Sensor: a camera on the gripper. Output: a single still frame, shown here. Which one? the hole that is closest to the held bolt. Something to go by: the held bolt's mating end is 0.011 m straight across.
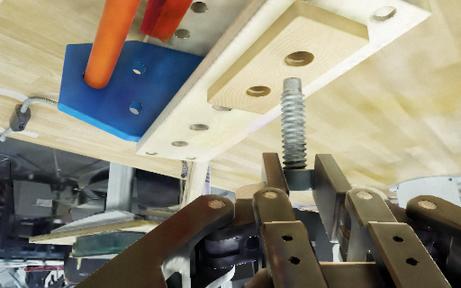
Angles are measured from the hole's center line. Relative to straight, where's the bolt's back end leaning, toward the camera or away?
It's leaning away from the camera.

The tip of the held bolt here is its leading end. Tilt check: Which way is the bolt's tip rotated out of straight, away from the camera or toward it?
The tip is rotated 15° toward the camera.
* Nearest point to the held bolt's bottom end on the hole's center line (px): (301, 78)
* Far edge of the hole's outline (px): (299, 66)
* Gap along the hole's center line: 10.2 mm
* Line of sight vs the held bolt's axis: 76°
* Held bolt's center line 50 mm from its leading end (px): (295, 188)
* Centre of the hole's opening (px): (299, 59)
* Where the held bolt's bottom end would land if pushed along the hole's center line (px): (290, 60)
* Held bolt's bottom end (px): (292, 79)
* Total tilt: 15°
